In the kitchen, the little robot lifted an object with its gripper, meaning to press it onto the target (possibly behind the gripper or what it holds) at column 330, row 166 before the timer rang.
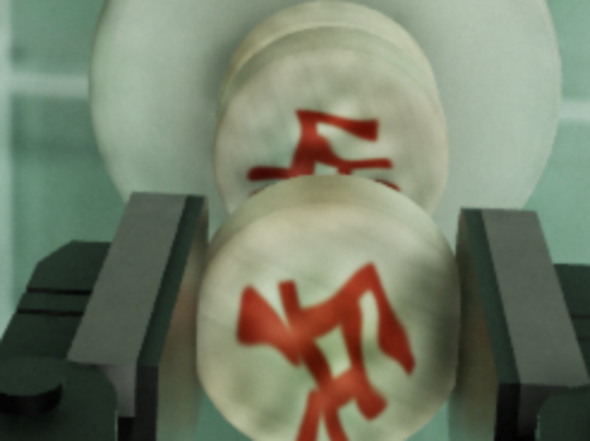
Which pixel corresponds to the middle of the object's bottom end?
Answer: (329, 292)

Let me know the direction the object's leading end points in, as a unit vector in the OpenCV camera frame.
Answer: [0.01, -0.24, 0.97]

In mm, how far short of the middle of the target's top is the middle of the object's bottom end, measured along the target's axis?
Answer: 19.1 mm

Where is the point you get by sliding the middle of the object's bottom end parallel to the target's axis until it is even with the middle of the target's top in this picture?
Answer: (332, 205)

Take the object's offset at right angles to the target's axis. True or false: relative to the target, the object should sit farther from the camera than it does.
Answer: False

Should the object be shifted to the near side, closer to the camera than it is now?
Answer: Yes

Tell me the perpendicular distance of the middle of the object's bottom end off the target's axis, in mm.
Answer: 4.5

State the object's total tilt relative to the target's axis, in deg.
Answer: 3
